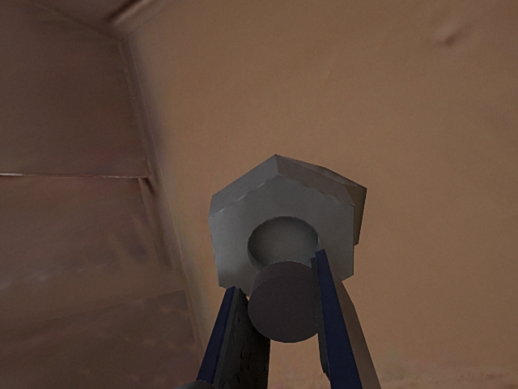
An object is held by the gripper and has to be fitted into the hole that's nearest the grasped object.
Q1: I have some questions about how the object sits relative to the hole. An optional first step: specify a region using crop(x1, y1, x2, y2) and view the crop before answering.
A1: crop(190, 180, 360, 350)
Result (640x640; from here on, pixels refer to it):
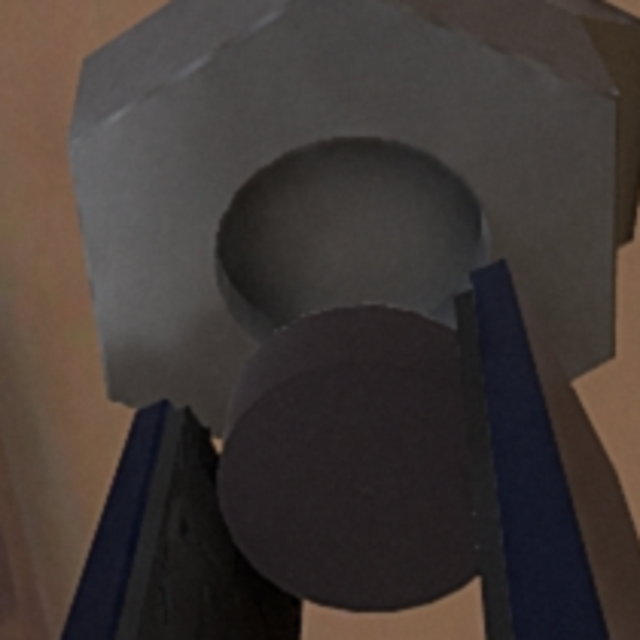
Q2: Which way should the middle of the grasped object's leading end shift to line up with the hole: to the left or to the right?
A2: right
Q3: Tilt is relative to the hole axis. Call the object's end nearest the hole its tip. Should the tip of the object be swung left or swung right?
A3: It should be swung left.
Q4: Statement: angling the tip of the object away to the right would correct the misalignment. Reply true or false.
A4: false
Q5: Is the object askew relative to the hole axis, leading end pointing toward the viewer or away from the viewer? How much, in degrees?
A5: 5 degrees away
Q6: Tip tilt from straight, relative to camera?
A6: 5° away from the camera.
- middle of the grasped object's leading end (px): (368, 425)
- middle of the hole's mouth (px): (352, 258)
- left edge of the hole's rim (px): (214, 275)
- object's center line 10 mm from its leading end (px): (367, 488)
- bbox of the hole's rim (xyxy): [213, 136, 490, 371]
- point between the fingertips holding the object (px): (375, 449)
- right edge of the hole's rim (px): (490, 240)
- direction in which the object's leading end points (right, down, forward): [0.07, -0.35, 0.93]
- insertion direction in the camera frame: [-0.02, -0.43, 0.90]
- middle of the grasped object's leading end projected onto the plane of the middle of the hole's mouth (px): (346, 258)
